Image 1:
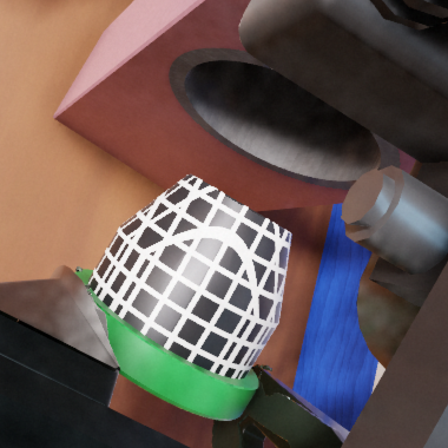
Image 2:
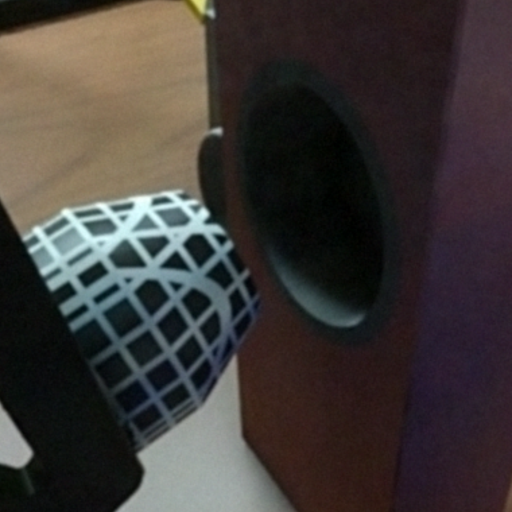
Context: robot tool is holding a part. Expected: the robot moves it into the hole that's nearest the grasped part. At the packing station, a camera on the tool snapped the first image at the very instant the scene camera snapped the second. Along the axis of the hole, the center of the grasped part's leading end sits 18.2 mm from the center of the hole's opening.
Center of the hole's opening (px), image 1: (278, 125)
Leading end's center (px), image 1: (240, 203)
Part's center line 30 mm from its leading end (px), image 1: (167, 324)
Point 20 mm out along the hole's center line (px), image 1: (237, 206)
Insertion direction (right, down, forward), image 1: [0.46, -0.86, 0.23]
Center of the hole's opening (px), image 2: (304, 209)
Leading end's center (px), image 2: (218, 253)
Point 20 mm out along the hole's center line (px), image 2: (204, 241)
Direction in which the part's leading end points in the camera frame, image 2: [0.80, -0.56, 0.22]
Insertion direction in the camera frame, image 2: [0.87, -0.32, 0.37]
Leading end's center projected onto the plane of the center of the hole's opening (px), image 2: (308, 222)
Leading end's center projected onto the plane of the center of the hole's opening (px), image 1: (276, 130)
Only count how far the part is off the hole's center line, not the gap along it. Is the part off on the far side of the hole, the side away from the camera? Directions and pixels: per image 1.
Yes
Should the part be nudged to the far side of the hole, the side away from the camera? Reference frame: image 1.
No
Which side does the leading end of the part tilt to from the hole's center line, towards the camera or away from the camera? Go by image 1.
Towards
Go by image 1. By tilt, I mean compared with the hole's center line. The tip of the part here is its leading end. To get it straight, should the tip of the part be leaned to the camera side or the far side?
Lean it 17° to the far side.
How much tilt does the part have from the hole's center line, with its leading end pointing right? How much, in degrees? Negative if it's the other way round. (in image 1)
4
